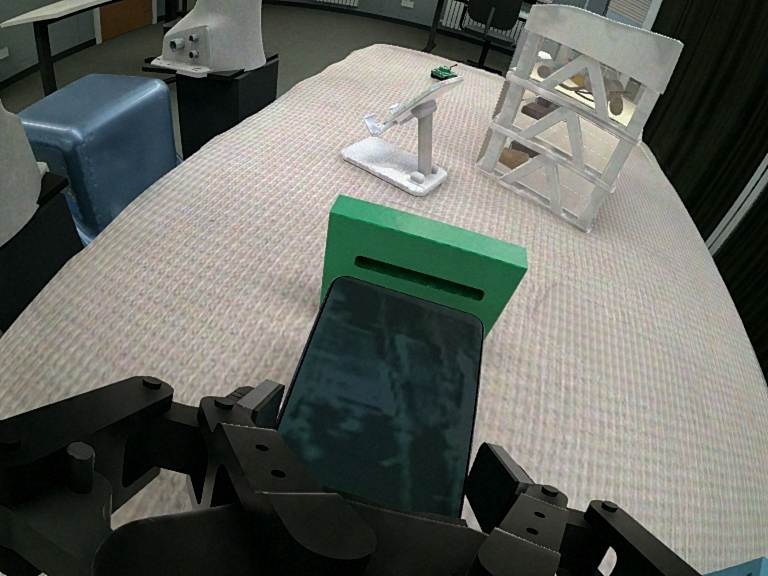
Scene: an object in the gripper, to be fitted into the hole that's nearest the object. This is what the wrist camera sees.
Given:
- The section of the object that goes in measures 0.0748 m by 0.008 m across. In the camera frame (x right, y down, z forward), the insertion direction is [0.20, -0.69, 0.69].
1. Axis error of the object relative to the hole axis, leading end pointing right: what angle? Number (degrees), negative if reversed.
1
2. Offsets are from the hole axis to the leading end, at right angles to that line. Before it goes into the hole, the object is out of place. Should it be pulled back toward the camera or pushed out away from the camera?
Pushed out
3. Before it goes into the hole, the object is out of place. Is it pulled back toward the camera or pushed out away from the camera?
Pulled back
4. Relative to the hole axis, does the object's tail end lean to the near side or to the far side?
far side
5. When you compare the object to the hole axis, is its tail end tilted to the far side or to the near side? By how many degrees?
5° to the far side
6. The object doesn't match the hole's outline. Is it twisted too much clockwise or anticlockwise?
clockwise
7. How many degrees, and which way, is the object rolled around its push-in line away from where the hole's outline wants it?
2° clockwise.
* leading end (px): x=410, y=297
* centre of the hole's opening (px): x=420, y=278
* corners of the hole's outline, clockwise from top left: x=355, y=254, x=486, y=291, x=480, y=301, x=353, y=265
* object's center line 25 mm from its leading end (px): x=400, y=341
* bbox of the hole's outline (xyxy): [353, 254, 486, 301]
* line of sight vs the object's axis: 51°
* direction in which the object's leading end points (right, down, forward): [0.22, -0.75, 0.63]
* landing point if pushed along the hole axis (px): x=420, y=253
